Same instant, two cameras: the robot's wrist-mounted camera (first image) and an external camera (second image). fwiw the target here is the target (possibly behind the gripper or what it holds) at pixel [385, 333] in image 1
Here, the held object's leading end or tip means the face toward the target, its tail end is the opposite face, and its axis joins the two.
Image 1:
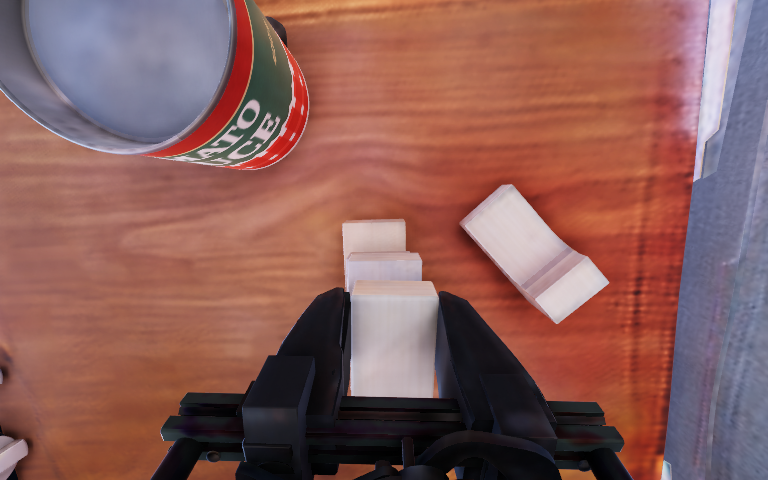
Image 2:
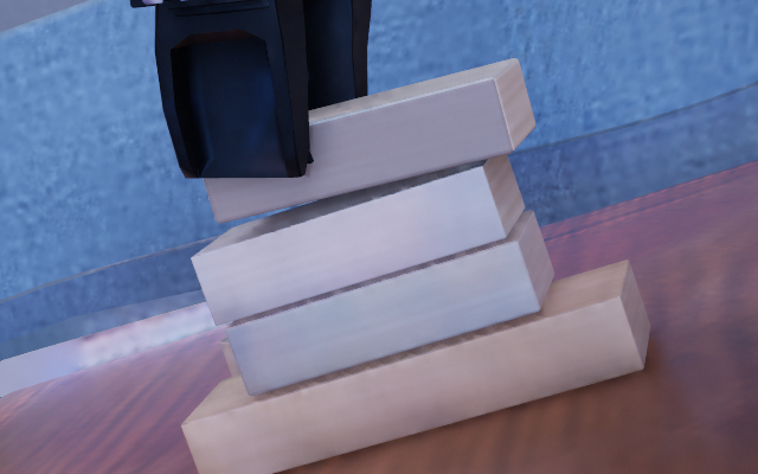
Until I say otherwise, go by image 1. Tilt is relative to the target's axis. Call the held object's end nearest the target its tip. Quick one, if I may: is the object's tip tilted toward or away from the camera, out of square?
Toward
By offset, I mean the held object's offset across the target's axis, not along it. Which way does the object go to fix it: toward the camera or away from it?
Toward the camera, 6.6 mm.
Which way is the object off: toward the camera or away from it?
Away from the camera, 6.6 mm.
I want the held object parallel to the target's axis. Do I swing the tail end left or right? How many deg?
0°
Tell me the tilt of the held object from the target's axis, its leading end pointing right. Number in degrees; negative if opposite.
0
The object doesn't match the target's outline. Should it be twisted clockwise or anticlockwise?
anticlockwise
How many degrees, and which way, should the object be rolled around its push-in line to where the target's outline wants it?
2° counterclockwise.
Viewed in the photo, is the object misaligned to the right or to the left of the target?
Right
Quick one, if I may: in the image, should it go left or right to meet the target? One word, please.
left
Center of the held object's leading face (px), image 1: (392, 351)
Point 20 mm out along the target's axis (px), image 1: (385, 361)
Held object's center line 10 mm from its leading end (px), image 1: (392, 367)
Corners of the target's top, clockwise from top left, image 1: (346, 260), (423, 259), (422, 401), (351, 401)
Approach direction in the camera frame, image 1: [0.02, -0.16, 0.99]
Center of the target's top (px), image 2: (348, 197)
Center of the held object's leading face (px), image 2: (378, 175)
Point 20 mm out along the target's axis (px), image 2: (315, 102)
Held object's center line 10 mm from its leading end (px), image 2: (365, 127)
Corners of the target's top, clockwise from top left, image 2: (187, 258), (230, 225), (504, 138), (483, 165)
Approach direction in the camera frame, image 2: [0.33, 0.93, 0.15]
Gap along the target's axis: 2.1 mm
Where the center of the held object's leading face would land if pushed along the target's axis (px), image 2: (382, 185)
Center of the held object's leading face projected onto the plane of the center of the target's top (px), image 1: (392, 348)
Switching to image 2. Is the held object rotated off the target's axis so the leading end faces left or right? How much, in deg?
Left, 4°
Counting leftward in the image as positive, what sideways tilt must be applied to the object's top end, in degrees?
4°
